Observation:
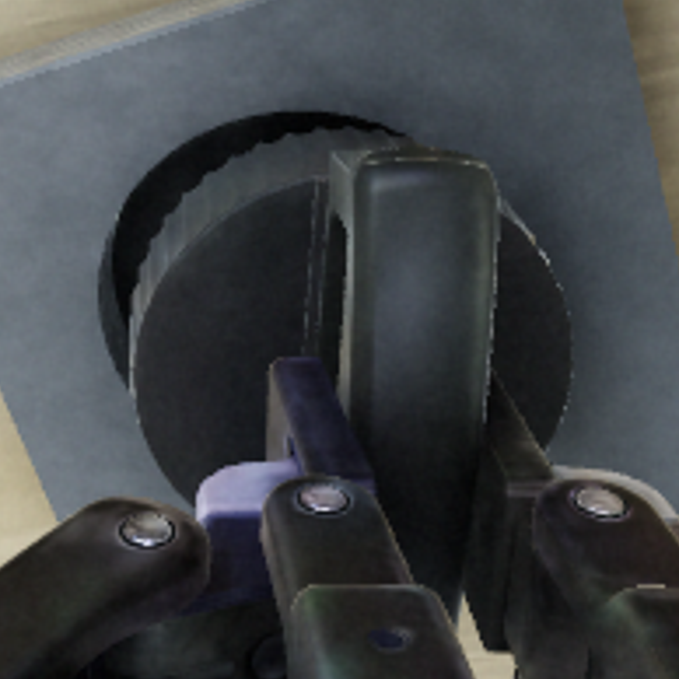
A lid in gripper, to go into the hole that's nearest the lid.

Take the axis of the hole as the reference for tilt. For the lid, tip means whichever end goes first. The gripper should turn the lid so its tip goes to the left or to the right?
So the tip goes to the right.
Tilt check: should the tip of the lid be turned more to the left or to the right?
right
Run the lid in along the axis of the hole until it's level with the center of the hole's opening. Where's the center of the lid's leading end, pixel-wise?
(333, 304)
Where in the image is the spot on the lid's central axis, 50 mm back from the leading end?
(384, 481)
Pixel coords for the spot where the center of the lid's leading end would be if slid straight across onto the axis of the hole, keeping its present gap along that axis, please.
(299, 326)
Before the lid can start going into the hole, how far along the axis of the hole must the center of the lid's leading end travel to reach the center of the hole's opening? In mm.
6 mm
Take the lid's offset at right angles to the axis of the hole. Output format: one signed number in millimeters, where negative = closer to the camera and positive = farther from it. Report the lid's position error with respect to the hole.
-2
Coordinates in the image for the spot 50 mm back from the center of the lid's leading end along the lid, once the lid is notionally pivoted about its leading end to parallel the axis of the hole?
(324, 489)
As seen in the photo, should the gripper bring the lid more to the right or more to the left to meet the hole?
It should bring it more to the left.
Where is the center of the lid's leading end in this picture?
(332, 321)
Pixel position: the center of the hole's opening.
(301, 310)
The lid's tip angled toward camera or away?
away
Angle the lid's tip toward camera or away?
toward
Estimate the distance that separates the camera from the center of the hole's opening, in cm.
22.1 cm
